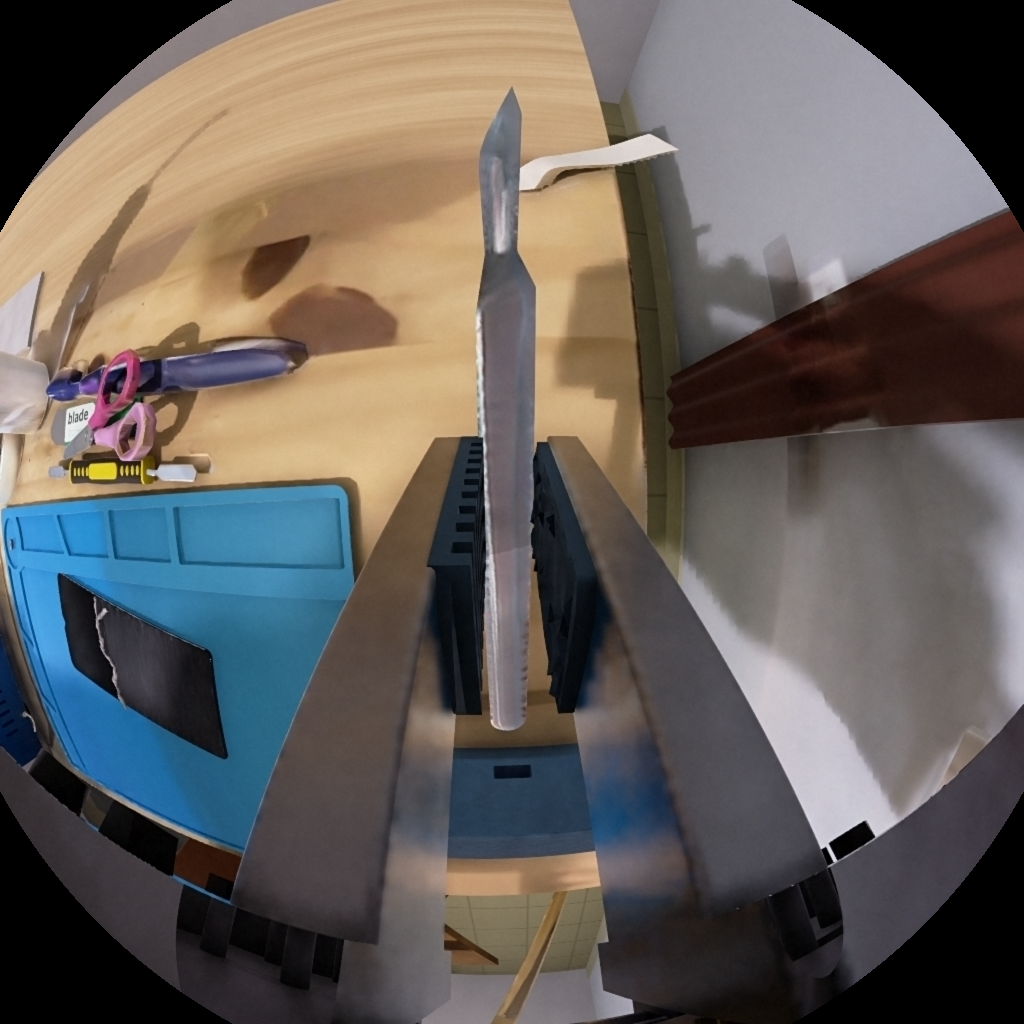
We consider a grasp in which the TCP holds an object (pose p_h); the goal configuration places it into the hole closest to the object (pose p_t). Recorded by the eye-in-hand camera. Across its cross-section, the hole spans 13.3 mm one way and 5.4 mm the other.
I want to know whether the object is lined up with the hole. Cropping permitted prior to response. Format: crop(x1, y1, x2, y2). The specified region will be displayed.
crop(420, 640, 620, 840)
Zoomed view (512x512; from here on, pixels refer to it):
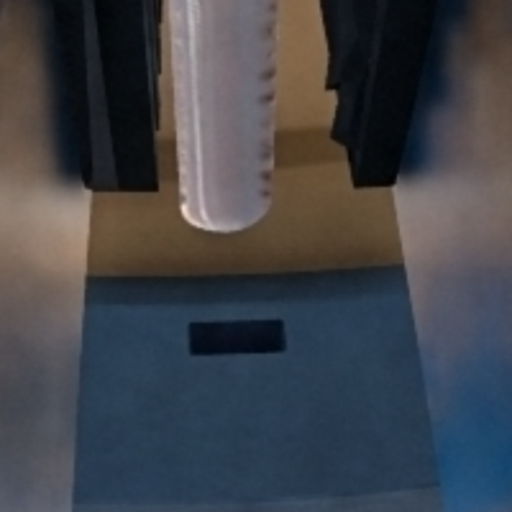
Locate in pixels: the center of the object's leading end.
(223, 226)
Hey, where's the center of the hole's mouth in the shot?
(236, 337)
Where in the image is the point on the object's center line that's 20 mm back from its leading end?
(221, 111)
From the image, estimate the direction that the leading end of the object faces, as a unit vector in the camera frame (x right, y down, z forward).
[0.00, 0.92, 0.39]
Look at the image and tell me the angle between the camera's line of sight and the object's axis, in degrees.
36°
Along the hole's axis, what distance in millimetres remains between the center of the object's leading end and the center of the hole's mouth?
32.0 mm
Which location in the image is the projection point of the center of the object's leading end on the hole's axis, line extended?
(236, 214)
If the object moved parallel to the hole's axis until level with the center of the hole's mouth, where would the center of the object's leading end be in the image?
(225, 347)
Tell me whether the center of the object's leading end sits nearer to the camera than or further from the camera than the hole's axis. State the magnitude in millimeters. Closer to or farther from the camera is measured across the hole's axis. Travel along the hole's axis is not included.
nearer, 1.7 mm
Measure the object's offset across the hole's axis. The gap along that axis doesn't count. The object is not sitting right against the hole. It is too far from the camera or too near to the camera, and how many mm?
Too near to the camera, by 1.7 mm.
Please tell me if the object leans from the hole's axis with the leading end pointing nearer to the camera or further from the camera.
nearer
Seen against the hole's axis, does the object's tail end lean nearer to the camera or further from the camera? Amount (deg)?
further, 3°
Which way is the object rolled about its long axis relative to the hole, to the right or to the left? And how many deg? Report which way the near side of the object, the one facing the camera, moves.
left, 1°
